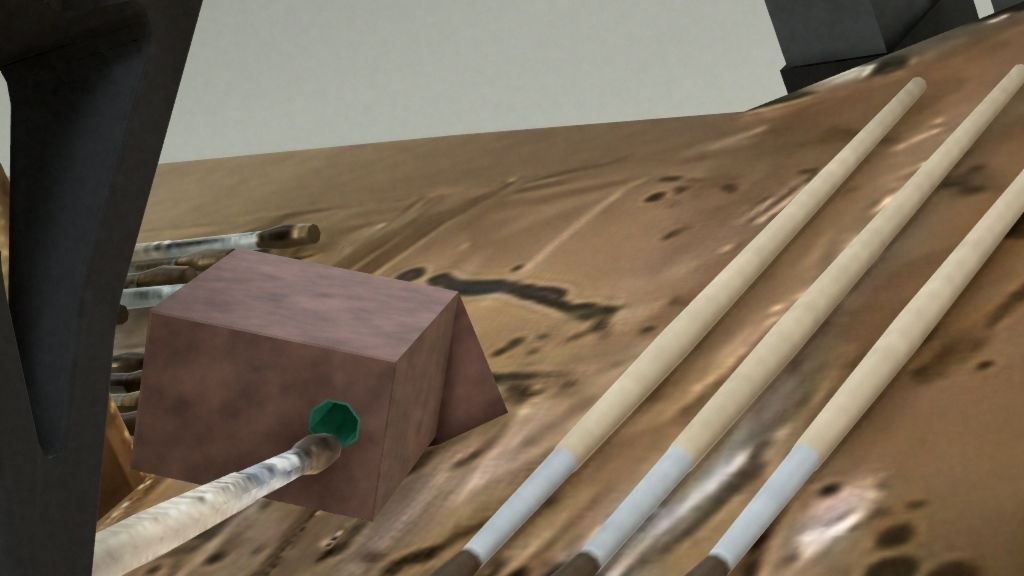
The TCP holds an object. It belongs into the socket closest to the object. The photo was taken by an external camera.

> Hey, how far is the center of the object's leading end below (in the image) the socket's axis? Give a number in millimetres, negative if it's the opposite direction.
0.5

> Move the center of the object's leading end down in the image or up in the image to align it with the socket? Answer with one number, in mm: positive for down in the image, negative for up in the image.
-0.5

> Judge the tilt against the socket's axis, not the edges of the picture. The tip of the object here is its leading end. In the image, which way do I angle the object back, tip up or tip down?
Tip up

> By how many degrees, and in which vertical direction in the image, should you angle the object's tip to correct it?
9° up

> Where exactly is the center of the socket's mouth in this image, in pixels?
(334, 424)

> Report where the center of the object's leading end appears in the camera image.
(327, 447)

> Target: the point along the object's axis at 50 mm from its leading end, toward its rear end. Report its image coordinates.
(225, 497)

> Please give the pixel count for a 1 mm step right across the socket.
6.6

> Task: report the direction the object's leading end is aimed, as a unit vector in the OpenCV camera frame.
[0.17, -0.06, 0.98]

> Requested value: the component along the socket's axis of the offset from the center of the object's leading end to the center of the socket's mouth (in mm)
9.9 mm

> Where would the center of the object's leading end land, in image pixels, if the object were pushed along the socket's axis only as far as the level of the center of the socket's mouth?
(344, 428)
